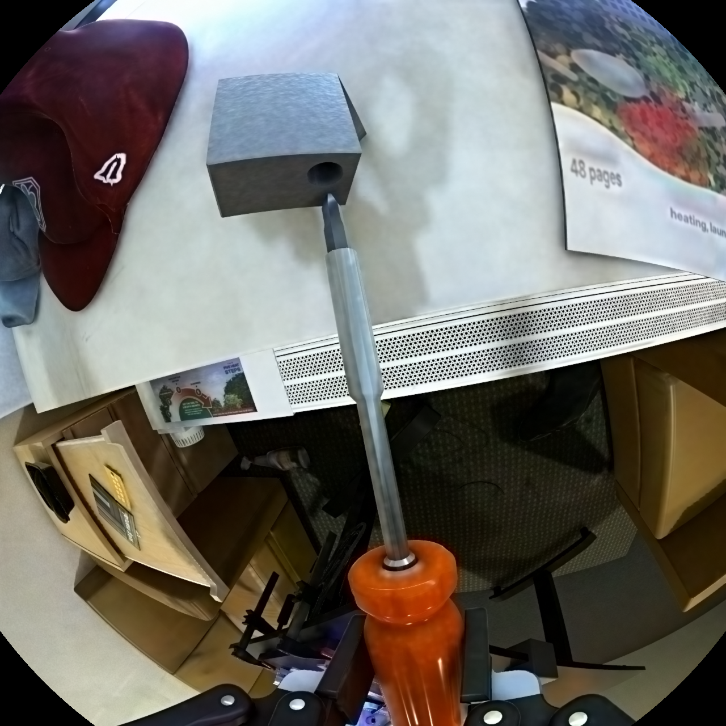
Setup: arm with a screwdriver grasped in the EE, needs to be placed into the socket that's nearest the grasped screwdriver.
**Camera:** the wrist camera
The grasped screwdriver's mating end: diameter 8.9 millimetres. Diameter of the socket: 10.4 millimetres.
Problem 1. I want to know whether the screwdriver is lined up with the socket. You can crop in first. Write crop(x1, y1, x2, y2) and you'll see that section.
crop(230, 130, 390, 290)
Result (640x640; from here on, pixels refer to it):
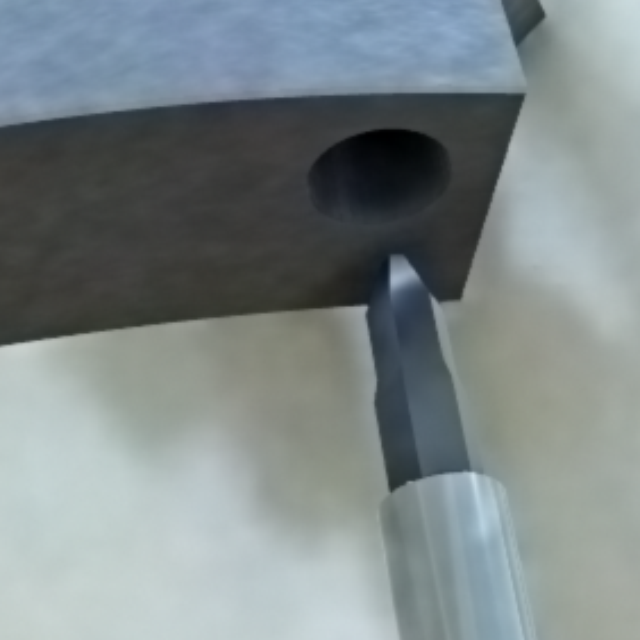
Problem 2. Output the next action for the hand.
Move the screwdriver 8.5 mm closer to the camera. Then guide it straight in.
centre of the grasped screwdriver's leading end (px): [395, 261]
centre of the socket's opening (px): [379, 178]
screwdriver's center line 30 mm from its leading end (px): [462, 614]
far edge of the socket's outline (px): [388, 222]
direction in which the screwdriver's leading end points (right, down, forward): [-0.19, -0.98, 0.12]
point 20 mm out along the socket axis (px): [424, 406]
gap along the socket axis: 1.4 mm
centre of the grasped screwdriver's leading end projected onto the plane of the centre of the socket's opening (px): [392, 248]
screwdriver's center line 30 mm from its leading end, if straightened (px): [464, 614]
